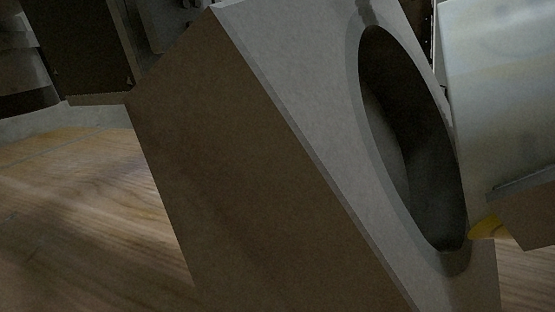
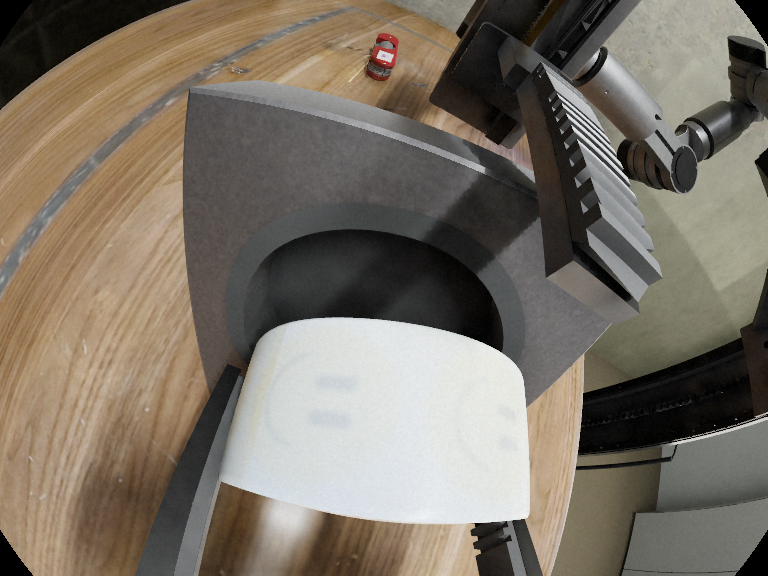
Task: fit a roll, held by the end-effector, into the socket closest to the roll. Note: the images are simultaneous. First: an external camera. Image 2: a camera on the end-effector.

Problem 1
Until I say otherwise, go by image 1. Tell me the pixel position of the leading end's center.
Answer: (452, 123)

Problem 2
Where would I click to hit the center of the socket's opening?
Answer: (420, 132)

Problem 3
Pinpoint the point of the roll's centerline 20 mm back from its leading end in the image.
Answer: (540, 110)

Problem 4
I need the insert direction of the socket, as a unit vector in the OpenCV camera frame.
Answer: [-0.71, 0.29, 0.65]

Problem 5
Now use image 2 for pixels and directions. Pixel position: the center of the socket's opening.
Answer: (364, 352)

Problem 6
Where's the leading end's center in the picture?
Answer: (383, 390)

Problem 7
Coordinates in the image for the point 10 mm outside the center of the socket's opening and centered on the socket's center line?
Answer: (357, 384)

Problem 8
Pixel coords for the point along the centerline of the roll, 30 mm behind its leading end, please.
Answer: (365, 512)

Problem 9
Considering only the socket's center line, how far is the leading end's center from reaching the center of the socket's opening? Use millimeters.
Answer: 7.2 mm

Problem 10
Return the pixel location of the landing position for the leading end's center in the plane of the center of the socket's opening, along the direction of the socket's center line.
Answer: (386, 368)

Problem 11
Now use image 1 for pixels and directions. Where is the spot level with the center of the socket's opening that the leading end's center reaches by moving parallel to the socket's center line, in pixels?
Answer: (427, 131)

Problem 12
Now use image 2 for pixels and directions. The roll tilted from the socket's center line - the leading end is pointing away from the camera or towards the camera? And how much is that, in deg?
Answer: Towards, 15°

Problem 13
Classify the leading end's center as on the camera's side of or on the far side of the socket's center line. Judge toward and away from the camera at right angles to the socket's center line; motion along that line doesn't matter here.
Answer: Far side

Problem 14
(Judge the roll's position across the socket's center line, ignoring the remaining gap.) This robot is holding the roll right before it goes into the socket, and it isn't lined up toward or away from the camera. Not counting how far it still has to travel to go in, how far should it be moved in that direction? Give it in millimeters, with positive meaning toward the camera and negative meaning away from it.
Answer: +5.0 mm

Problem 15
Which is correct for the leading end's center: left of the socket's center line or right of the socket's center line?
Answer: Right

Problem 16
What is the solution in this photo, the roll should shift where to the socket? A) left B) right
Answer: A

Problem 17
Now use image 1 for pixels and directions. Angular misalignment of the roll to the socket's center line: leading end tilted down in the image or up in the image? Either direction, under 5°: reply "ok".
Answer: Up

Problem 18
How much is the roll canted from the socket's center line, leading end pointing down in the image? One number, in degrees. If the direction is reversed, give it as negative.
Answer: -11
